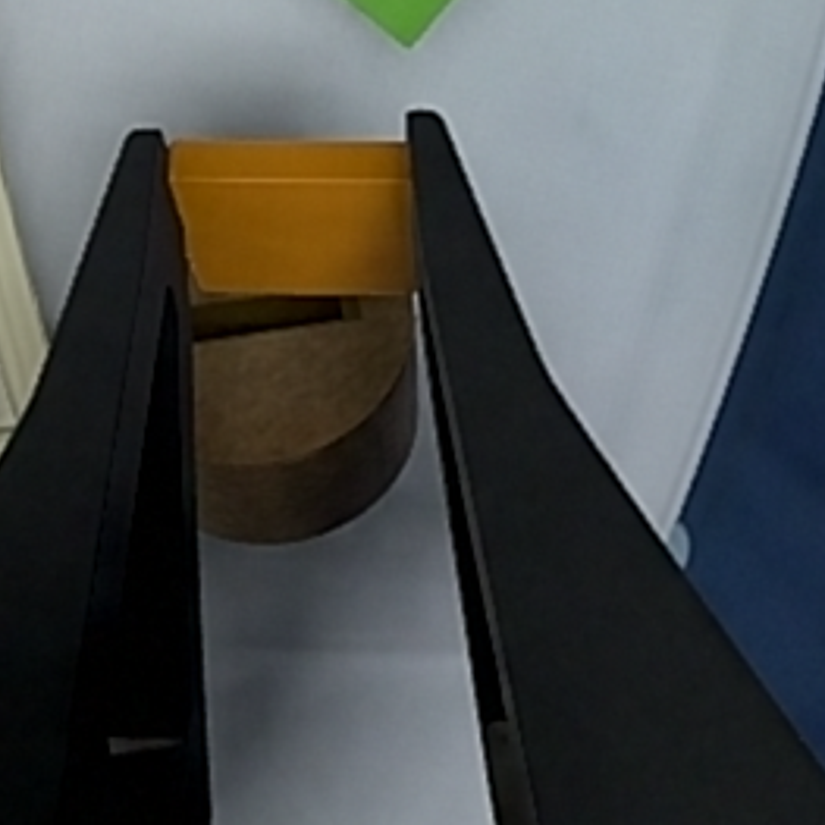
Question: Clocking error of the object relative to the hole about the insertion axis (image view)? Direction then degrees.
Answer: CW 11.9 deg
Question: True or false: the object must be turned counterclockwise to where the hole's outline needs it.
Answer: True
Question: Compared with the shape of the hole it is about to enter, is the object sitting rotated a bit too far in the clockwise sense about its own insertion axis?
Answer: Yes
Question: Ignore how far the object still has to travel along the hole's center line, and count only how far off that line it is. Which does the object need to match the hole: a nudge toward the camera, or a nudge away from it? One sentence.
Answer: It needs a nudge away from the camera.
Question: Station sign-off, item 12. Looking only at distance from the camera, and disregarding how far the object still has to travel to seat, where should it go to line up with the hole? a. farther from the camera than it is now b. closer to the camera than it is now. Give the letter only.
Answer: a
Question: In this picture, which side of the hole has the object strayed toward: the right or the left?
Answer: It has strayed toward the right.
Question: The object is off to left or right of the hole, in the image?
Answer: Right
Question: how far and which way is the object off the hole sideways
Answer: 8.9 mm right
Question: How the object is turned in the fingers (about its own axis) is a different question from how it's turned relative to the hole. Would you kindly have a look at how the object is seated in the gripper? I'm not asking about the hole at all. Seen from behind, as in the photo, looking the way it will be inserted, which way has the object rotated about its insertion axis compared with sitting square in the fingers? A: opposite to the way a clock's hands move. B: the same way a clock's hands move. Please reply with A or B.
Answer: B
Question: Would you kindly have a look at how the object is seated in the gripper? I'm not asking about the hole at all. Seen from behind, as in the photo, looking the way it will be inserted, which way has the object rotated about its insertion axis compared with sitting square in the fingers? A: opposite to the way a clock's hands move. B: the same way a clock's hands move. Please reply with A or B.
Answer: B
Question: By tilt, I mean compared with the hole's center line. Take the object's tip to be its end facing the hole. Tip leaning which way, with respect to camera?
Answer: Away from the camera.
